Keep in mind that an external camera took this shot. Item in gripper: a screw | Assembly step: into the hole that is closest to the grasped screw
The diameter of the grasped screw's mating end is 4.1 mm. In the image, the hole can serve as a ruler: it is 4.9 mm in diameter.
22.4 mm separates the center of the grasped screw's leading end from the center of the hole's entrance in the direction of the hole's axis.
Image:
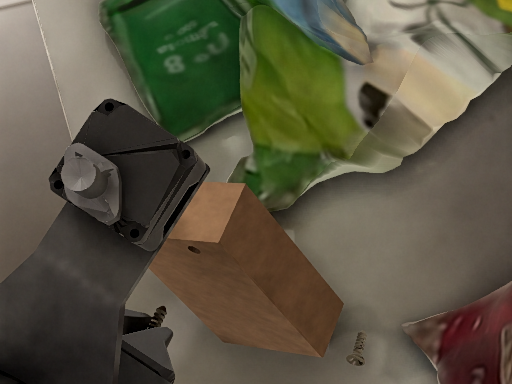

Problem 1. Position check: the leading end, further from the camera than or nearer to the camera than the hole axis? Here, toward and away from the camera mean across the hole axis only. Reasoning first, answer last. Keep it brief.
Leading end at (163, 306), hole at (194, 249)
Gap along the axis ≈ 22.4 mm
Pushed straight in, it lands at (189, 252)
Its miss has a component of 4.1 px further from the camera
Scale that way ≈ 1.07 px/mm
Offset = 4.1 / 1.07 = 3.8 mm
Answer: Further
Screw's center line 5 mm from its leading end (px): (157, 319)
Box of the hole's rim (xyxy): [187, 246, 200, 253]
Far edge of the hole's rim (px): (193, 252)
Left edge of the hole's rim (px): (187, 246)
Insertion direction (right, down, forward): [0.37, -0.82, 0.44]
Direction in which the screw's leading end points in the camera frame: [0.38, -0.84, 0.39]
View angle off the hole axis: 68°
